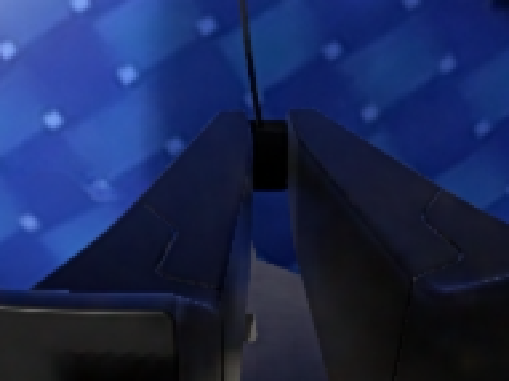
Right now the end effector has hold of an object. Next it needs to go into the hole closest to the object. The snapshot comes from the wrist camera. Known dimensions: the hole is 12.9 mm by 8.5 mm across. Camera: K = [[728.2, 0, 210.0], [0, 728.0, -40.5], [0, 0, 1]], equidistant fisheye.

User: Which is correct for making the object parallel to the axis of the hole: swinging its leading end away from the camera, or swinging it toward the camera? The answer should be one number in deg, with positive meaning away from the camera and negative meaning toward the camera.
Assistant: -14

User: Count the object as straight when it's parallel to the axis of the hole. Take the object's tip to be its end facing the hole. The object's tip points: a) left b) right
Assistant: b

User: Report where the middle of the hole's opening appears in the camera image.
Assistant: [217, 323]

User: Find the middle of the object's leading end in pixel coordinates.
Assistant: [265, 186]

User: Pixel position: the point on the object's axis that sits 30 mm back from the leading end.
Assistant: [269, 3]

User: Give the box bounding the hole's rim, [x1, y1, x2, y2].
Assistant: [178, 306, 256, 341]

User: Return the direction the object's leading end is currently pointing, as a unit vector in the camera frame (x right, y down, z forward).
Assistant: [0.02, 0.95, 0.32]

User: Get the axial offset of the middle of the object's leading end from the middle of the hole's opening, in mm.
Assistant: 26.2 mm

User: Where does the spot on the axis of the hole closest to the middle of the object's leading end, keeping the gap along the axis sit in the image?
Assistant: [244, 183]

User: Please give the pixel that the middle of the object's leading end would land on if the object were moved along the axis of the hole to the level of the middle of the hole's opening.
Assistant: [236, 326]

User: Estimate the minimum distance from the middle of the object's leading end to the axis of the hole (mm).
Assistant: 3.3 mm
